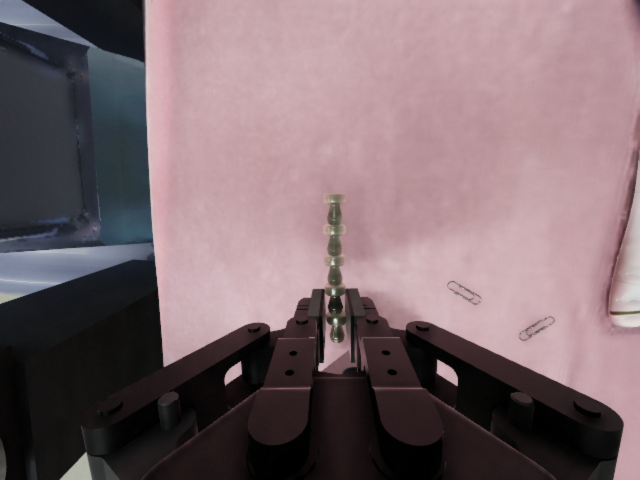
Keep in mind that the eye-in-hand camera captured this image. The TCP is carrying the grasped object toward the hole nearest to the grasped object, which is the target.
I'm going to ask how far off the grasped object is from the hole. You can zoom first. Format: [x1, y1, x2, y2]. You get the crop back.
[270, 270, 430, 430]
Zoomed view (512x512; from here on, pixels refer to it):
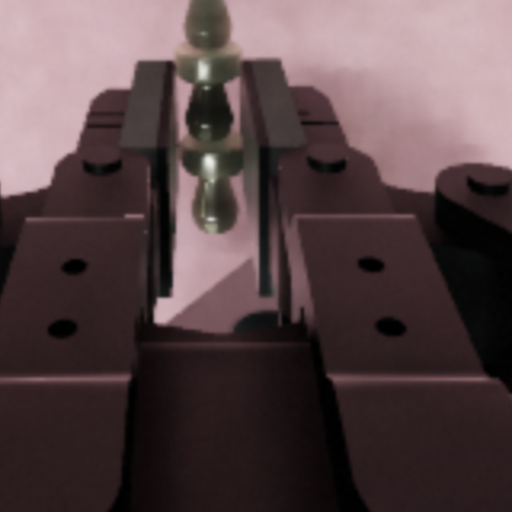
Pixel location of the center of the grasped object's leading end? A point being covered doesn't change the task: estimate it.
x=215, y=226
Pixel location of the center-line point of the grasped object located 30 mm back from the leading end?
x=212, y=60
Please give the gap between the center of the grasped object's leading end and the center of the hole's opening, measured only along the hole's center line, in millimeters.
22 mm
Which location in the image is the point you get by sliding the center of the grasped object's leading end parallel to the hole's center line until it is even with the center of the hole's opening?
x=219, y=340
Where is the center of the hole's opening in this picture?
x=270, y=333
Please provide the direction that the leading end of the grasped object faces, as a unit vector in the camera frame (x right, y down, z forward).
[0.03, 0.99, 0.16]
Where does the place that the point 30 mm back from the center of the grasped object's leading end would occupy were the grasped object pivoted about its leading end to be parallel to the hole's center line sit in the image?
x=209, y=60
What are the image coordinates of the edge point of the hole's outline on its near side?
x=272, y=357
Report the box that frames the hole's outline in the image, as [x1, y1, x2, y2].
[232, 311, 308, 357]
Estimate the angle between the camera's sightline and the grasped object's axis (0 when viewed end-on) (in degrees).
61.3 deg
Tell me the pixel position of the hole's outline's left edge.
x=232, y=333
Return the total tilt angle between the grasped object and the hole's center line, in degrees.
0.9 deg
